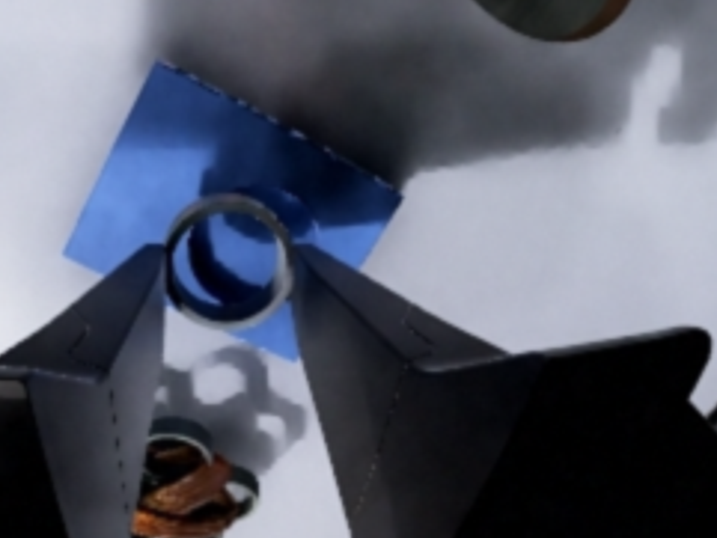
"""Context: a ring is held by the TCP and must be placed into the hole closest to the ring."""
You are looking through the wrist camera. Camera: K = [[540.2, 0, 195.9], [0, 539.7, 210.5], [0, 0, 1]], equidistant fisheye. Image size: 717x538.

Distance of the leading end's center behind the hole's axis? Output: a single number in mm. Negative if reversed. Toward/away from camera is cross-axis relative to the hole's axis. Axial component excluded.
-3.6
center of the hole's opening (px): (255,250)
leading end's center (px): (225,254)
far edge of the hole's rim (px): (265,308)
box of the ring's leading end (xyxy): [162, 192, 287, 312]
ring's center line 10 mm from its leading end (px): (229,268)
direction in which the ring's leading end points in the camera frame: [-0.02, -0.20, 0.98]
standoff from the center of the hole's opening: 7.8 mm
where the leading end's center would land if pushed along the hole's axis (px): (224,241)
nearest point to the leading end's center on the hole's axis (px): (258,263)
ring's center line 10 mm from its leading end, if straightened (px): (227,273)
